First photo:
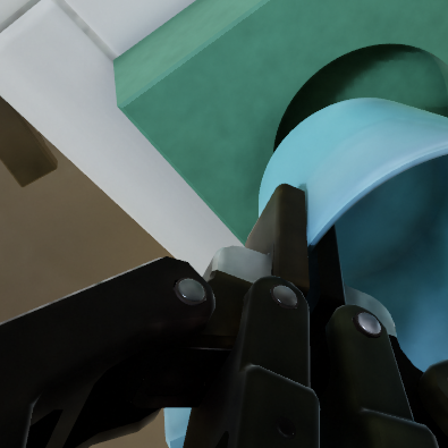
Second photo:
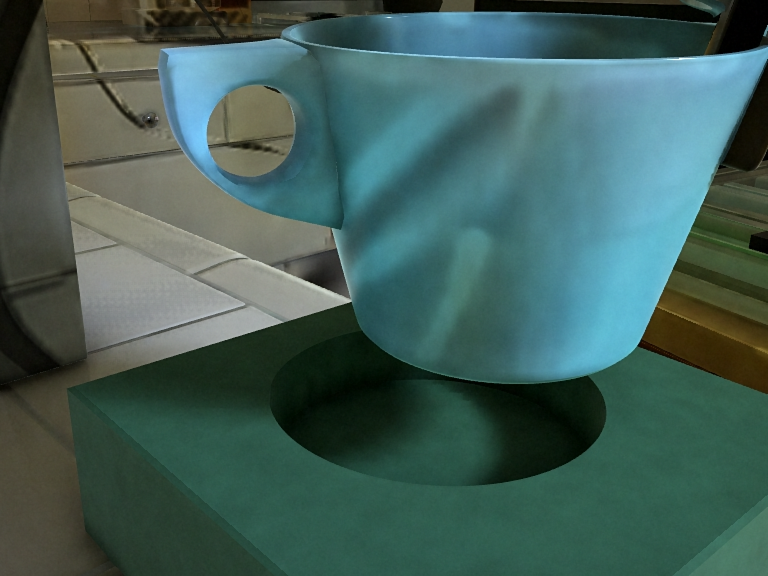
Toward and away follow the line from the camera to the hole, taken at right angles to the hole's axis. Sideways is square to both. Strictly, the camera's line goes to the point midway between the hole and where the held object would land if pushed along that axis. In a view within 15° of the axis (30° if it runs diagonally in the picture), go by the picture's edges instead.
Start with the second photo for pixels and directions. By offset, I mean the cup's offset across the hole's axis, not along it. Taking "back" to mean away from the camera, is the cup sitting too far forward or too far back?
too far back
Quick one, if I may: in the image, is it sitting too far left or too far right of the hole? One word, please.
right
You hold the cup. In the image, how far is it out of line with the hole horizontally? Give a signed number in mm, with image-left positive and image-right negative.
-13.0 mm
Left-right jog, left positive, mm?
13.0 mm
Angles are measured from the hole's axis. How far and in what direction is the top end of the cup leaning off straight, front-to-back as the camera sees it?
2° toward the camera
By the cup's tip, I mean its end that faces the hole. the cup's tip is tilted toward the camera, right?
no
